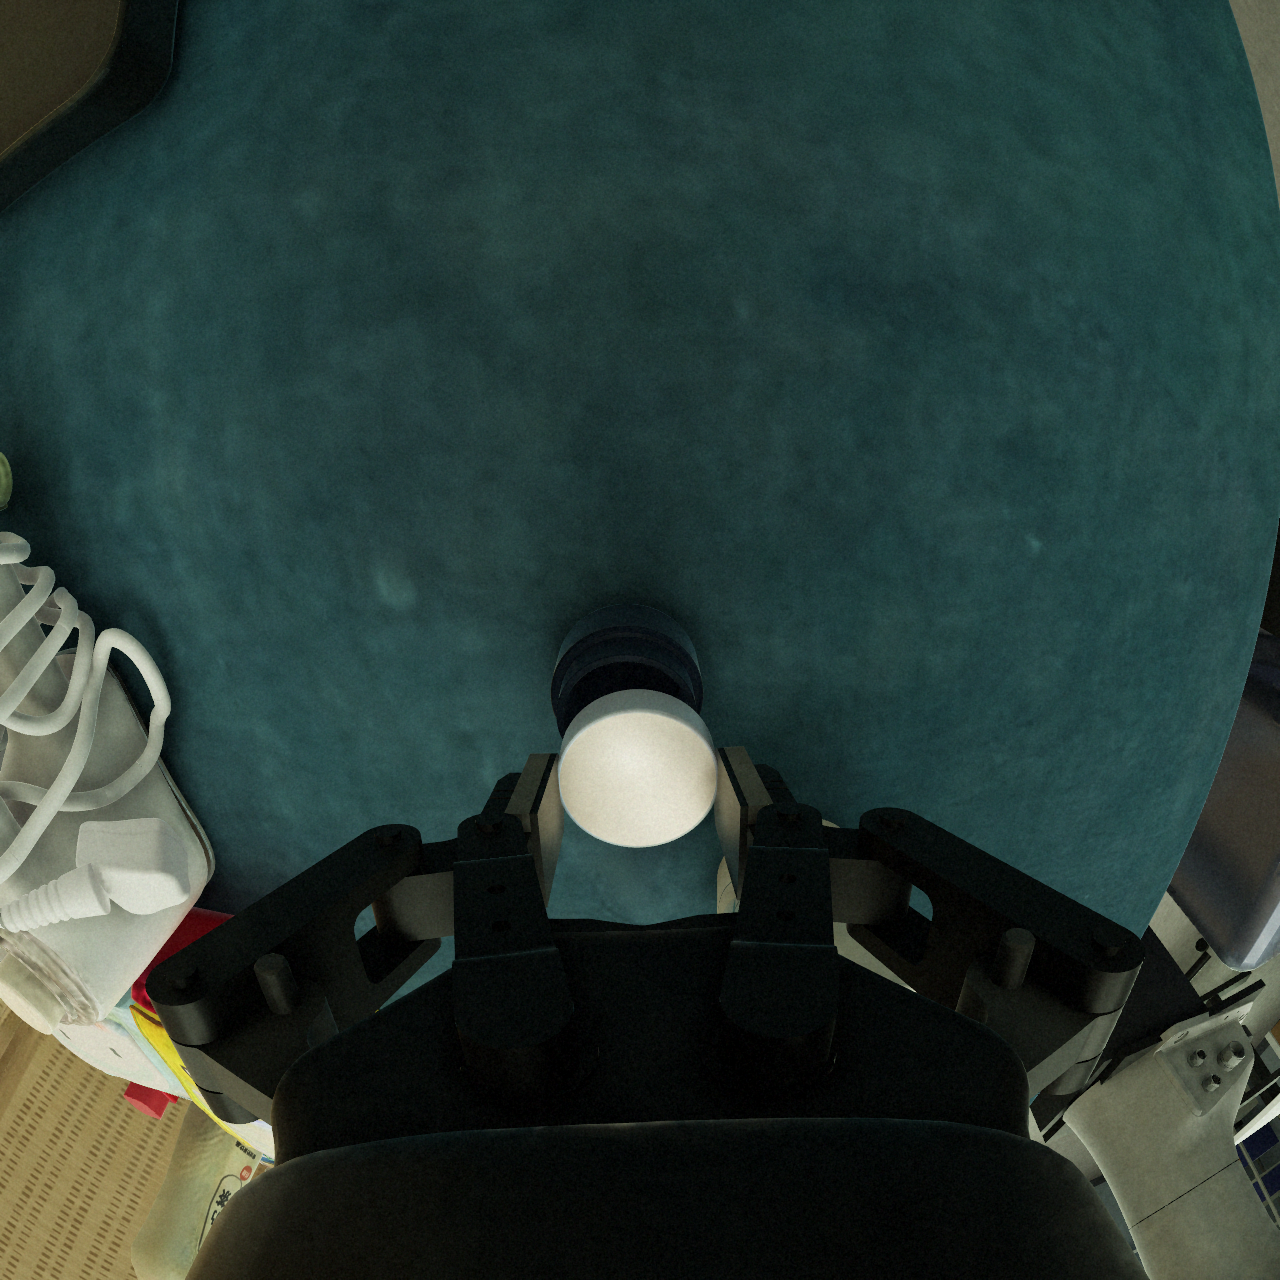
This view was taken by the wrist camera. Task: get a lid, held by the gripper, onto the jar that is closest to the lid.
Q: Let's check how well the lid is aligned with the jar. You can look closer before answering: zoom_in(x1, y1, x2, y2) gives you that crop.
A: zoom_in(520, 600, 800, 880)
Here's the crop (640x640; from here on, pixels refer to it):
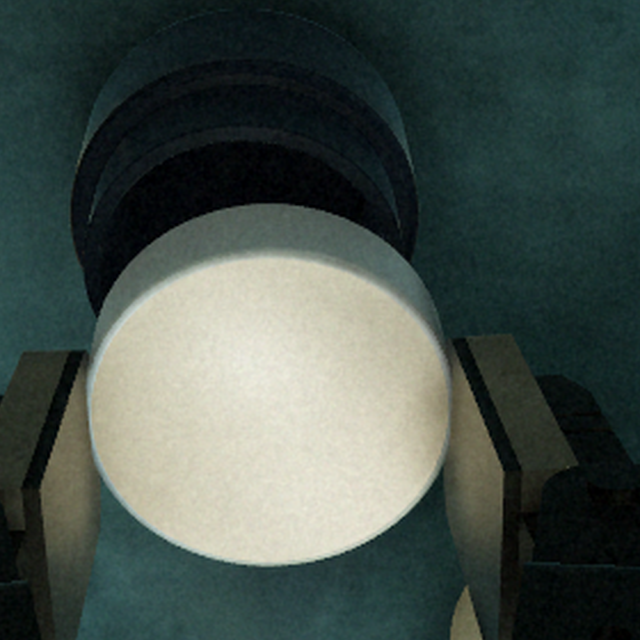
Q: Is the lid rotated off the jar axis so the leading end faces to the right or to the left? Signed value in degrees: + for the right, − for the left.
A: 0
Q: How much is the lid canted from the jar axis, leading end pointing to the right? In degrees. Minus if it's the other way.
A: 0
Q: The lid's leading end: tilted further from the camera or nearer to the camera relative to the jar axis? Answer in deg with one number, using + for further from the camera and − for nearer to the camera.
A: +4
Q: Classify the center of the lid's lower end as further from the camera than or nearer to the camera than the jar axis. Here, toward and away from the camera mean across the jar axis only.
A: Further
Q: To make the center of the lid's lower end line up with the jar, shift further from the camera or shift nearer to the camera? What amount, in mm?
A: 10.7 mm nearer
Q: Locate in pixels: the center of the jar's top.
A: (243, 271)
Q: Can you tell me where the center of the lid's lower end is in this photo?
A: (268, 364)
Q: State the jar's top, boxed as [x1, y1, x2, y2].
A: [83, 125, 403, 402]
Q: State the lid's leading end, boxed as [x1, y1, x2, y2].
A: [92, 202, 443, 508]
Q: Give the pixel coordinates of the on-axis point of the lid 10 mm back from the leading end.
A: (269, 410)
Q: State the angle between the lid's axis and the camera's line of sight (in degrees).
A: 30
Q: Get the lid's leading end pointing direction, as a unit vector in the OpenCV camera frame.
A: [-0.02, -0.32, 0.95]
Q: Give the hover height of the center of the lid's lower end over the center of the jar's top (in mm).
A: 2.5
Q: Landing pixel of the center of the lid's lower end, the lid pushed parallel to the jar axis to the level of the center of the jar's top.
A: (268, 352)
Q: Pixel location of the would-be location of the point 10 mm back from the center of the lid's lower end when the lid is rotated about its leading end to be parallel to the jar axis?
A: (269, 415)
